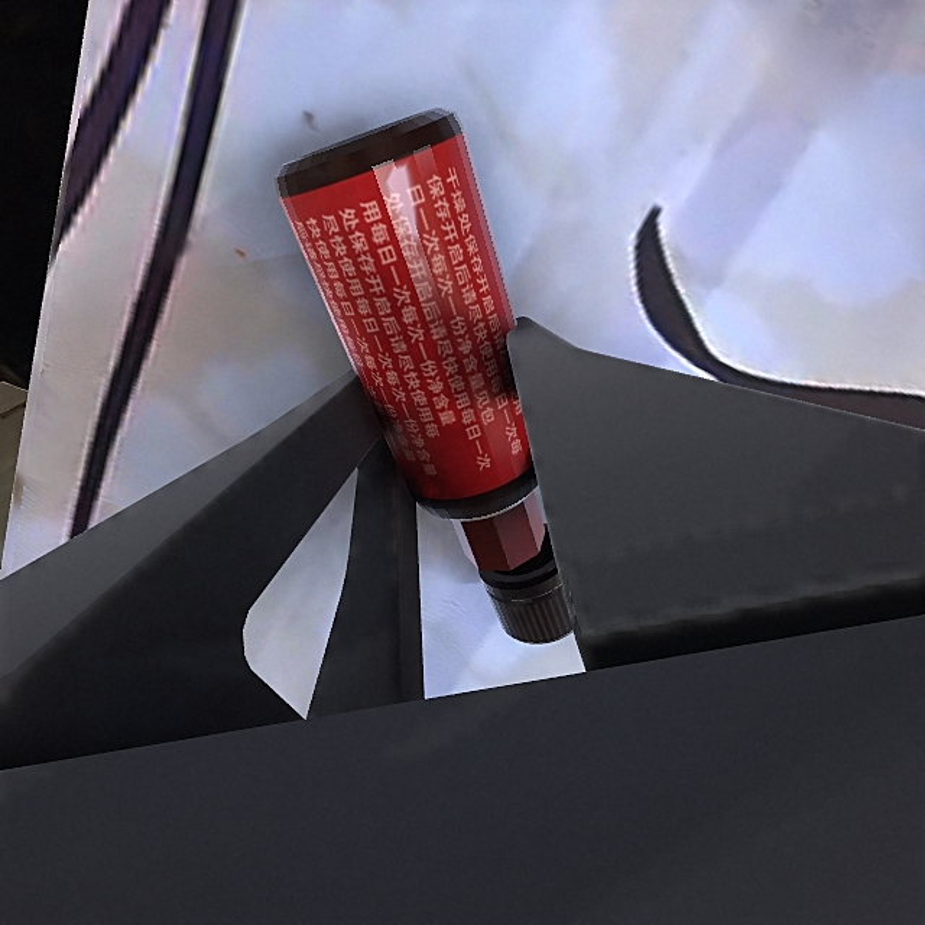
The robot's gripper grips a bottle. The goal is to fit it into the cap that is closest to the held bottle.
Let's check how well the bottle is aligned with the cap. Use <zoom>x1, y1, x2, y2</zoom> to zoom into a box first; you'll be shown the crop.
<zoom>280, 310, 710, 740</zoom>
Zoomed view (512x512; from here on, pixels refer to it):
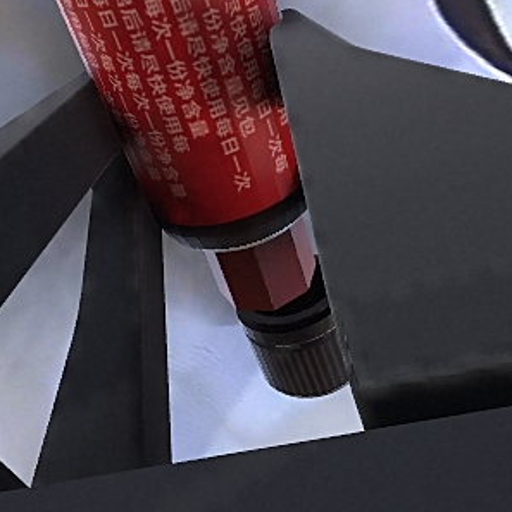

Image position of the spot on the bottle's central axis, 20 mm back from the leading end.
(230, 171)

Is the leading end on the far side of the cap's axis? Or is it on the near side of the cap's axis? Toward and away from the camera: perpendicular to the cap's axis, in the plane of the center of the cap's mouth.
Near side

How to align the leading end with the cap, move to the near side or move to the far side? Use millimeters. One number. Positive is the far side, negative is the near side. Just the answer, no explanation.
6.5

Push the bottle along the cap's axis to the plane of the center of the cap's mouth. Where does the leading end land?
(282, 315)

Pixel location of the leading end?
(267, 277)

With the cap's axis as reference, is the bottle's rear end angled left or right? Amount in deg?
1° right

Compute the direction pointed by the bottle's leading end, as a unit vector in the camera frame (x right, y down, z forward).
[0.30, 0.81, 0.51]

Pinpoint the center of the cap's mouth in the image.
(290, 287)

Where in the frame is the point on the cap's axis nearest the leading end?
(276, 250)

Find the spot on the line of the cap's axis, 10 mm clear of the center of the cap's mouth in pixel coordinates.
(271, 238)

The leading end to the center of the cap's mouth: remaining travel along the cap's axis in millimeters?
7.7 mm

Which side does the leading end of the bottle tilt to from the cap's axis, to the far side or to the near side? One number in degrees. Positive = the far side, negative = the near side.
6

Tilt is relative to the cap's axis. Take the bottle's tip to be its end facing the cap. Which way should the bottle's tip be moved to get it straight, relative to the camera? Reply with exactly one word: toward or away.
toward

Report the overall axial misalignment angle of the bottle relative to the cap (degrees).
6
